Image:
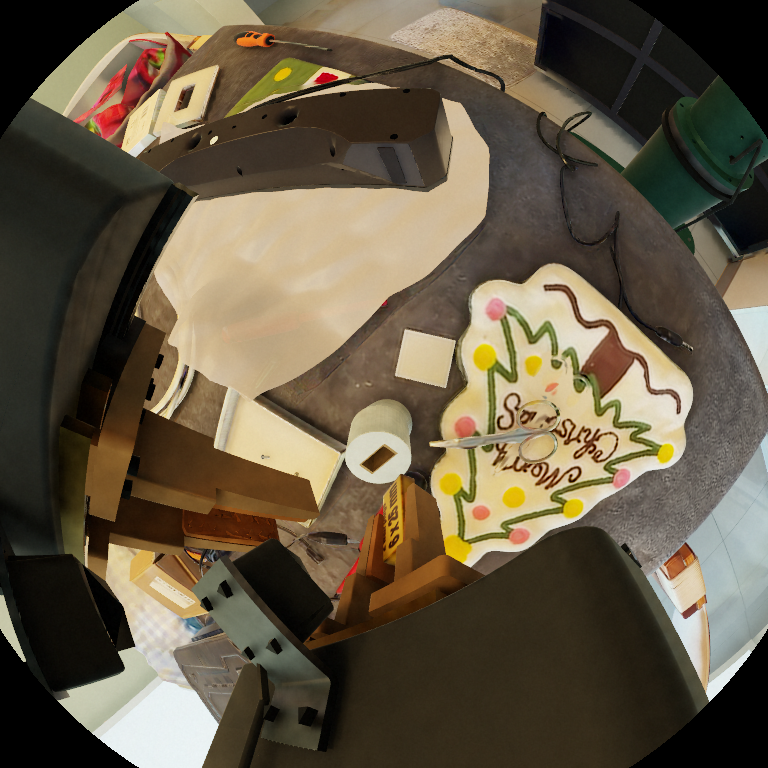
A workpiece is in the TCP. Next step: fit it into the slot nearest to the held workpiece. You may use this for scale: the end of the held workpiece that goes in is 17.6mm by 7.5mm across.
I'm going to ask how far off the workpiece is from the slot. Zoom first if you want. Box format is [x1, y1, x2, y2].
[320, 410, 500, 590]
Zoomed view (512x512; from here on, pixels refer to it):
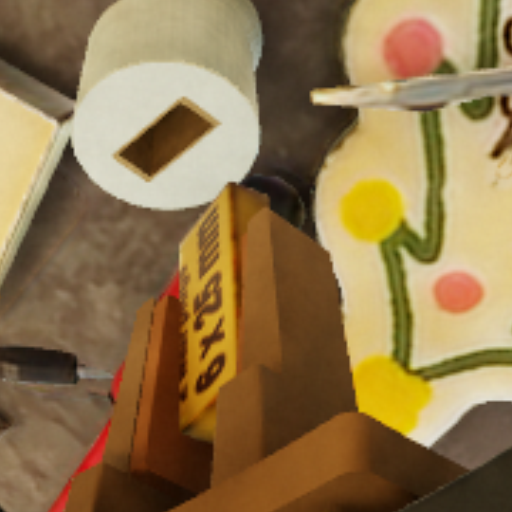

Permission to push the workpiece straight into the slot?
Not yet. Turn the workpiece 14 degrees clockwise, as seen from its tail end. Shift the workpiece 11 mm left and 8 mm to the far side. Then slide it straight in.

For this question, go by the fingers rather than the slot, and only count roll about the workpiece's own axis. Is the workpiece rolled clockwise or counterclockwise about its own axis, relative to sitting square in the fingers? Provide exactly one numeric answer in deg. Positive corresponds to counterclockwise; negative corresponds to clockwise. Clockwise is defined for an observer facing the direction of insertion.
11
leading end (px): (222, 217)
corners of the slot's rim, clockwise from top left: (117, 154), (181, 100), (213, 125), (149, 177)
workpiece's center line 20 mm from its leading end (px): (223, 303)
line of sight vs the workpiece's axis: 43 degrees
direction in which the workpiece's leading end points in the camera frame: [0.02, -0.40, 0.91]
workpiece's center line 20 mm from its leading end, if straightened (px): (224, 302)
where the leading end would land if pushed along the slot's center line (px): (218, 107)
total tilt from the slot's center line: 1 degree
